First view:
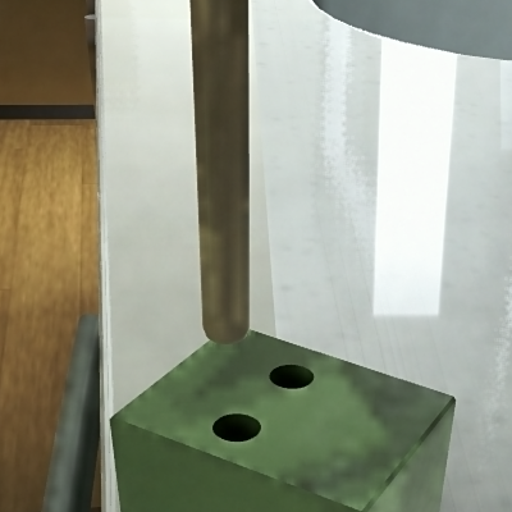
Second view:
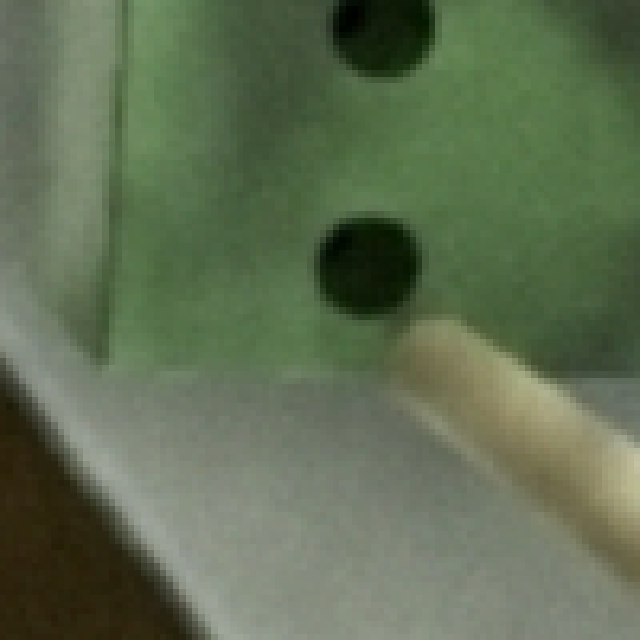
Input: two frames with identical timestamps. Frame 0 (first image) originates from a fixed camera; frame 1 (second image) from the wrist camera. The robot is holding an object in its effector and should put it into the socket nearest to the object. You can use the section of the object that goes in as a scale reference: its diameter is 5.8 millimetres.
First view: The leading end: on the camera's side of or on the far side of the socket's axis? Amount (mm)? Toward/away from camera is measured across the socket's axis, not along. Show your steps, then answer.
Leading end at x=226, y=336, socket at x=236, y=427
Gap along the axis ≈ 16.8 mm
Pushed straight in, it lands at x=229, y=444
Its miss has a component of 16.3 px towards the camera
Scale that way ≈ 4.36 px/mm
Offset = 16.3 / 4.36 = 3.7 mm
Answer: camera's side, 3.7 mm
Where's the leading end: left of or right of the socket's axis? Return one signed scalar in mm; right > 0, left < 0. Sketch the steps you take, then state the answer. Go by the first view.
Leading end at x=226, y=336, socket at x=236, y=427
Gap along the axis ≈ 16.8 mm
Pushed straight in, it lands at x=229, y=444
Its miss has a component of 7.9 px left
Scale that way ≈ 7.36 px/mm
Offset = 7.9 / 7.36 = 1.1 mm
Answer: -1.1
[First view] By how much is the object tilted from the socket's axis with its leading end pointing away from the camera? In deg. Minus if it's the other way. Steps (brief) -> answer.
If it were straight, the object would be seen about 59° from end-on
It's seen about 59° from end-on
Its back end leans 59 - 59 = 0°
Answer: 0
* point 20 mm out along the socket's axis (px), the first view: x=234, y=299
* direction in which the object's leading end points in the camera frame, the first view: [-0.08, 0.77, 0.63]
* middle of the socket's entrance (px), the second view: x=368, y=266
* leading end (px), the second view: x=430, y=362
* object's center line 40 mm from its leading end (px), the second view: x=574, y=466
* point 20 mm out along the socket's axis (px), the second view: x=424, y=307
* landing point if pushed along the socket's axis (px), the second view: x=383, y=325
